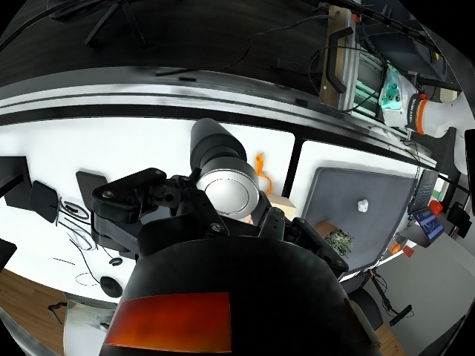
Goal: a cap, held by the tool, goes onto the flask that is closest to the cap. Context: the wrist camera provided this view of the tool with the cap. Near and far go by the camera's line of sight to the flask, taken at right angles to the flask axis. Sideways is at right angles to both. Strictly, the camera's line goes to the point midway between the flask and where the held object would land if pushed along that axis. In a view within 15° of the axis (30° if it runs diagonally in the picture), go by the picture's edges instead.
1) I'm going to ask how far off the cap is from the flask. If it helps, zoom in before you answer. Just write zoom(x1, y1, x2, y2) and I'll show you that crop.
zoom(180, 130, 280, 230)
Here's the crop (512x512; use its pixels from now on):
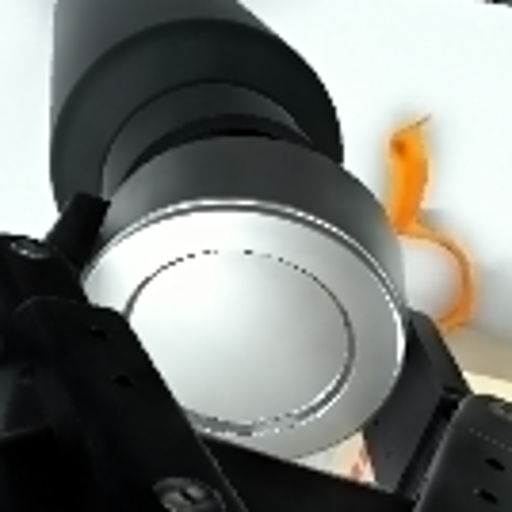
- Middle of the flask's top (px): [227, 230]
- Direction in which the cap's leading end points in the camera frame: [0.04, -0.54, 0.84]
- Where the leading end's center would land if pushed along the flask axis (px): [227, 228]
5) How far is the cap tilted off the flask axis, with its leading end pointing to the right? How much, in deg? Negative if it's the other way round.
18
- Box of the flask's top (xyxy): [107, 113, 344, 336]
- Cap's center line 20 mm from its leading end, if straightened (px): [269, 323]
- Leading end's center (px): [247, 273]
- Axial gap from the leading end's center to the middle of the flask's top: 22.0 mm
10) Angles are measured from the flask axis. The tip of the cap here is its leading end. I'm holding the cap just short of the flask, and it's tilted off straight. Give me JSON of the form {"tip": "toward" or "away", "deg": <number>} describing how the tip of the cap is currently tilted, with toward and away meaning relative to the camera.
{"tip": "toward", "deg": 4}
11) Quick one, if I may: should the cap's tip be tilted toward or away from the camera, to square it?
Away
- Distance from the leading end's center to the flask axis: 0.3 mm
